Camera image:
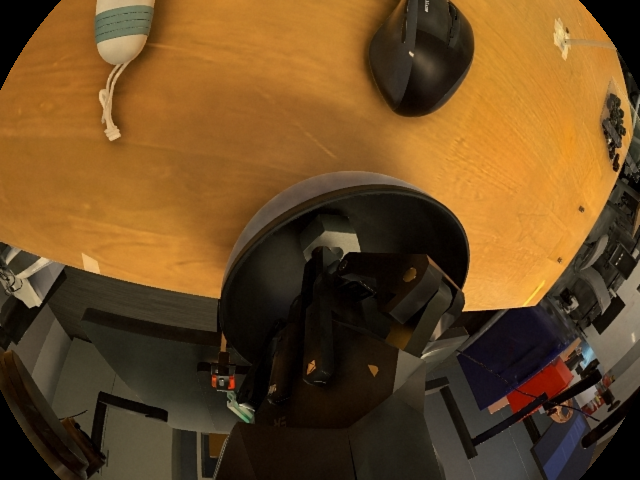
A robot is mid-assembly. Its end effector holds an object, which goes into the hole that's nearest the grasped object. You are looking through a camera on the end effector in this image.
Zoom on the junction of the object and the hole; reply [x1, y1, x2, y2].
[270, 200, 370, 300]
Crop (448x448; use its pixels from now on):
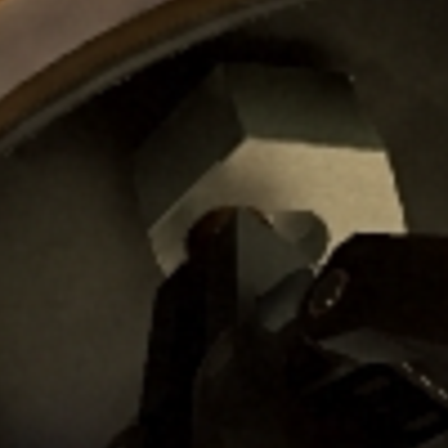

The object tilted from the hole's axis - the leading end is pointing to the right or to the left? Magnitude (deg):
0 deg

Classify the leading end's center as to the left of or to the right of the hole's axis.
Left

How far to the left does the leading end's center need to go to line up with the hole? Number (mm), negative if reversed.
-8.7

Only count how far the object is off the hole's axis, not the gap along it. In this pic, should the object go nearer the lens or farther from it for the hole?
Farther

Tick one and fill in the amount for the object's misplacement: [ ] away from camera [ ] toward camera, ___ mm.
Toward camera, 6.9 mm
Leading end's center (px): [229, 239]
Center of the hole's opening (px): [285, 245]
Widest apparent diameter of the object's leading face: 90 px
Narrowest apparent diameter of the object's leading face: 68 px
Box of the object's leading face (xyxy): [184, 203, 273, 273]
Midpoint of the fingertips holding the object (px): [247, 281]
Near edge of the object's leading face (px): [217, 205]
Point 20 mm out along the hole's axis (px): [312, 325]
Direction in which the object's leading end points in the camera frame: [-0.18, -0.59, 0.79]
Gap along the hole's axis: 1.9 mm
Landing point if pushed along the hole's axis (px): [227, 232]
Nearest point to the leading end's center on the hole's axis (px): [287, 252]
